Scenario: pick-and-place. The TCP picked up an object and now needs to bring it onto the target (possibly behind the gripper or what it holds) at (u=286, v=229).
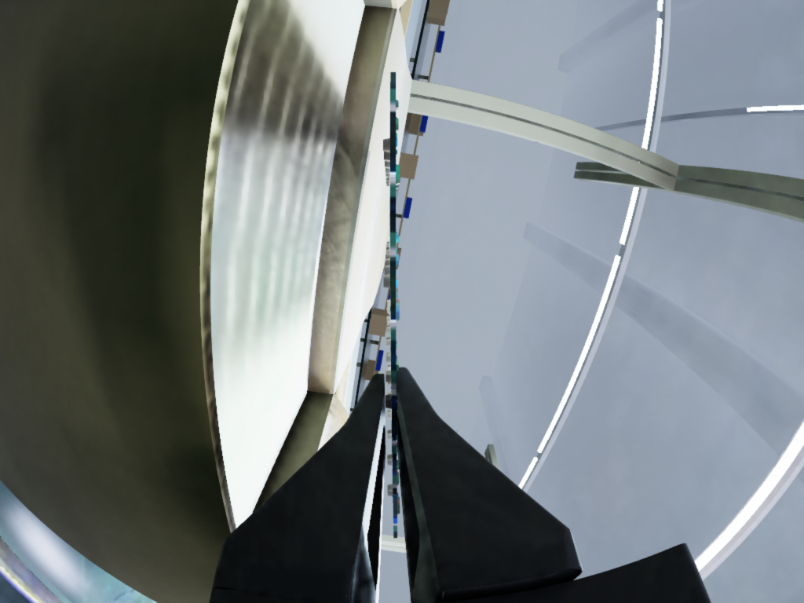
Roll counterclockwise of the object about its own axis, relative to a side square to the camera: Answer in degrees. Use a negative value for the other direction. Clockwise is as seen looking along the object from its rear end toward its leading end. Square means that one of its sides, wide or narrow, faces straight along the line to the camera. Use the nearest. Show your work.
Across its leading end, its midline runs from (385, 168) to (387, 407)
Square to the camera, that would run from (385, 174) to (387, 418)
So it's rolled about 13° counterclockwise
Final answer: 13

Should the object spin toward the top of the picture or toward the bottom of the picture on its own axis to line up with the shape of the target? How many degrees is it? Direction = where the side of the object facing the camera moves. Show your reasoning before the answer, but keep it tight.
Across its leading end, its midline runs from (385, 168) to (387, 407)
Matched to the target, that would run from (385, 167) to (387, 400)
So it's rolled about 7° toward the top of the picture
Final answer: Down, 7 degrees

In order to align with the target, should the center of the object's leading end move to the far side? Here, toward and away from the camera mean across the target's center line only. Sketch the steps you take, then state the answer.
Leading end at (386, 296), target at (286, 229)
Gap along the axis ≈ 45.4 mm
Pushed straight on, it lands at (283, 277)
Its miss has a component of 5.6 px to the far side
Scale that way ≈ 0.72 px/mm
Offset = 5.6 / 0.72 = 7.8 mm
Final answer: No

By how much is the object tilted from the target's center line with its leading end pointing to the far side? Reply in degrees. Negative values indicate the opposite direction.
-1

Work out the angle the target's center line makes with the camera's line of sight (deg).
72 degrees

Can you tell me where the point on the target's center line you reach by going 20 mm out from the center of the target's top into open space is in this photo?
(332, 236)
